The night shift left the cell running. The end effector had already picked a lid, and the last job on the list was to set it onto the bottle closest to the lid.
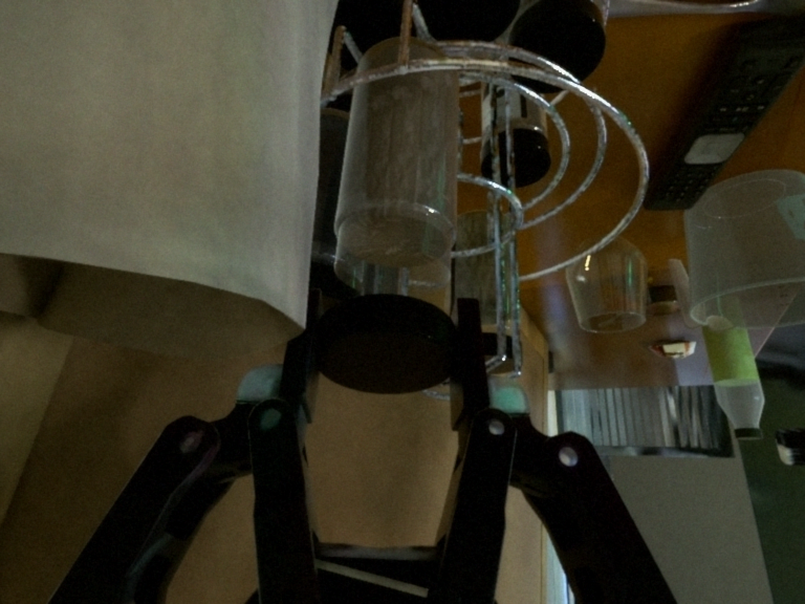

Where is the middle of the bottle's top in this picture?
(394, 244)
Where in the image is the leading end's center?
(387, 333)
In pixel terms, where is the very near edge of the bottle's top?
(396, 215)
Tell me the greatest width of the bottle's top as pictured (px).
106
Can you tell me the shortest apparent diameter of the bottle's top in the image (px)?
53
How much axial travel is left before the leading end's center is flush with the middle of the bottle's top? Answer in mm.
31.7 mm
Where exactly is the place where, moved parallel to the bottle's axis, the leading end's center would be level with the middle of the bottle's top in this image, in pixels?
(393, 248)
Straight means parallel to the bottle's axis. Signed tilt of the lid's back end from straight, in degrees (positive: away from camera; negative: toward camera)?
-13°
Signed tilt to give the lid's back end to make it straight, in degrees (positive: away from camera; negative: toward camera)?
+13°
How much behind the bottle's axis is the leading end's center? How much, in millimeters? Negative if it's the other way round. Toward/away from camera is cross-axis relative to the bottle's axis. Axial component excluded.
3.1
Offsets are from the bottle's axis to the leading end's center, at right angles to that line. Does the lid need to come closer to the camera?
Yes.
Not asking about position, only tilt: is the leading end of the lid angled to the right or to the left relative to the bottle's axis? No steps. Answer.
left
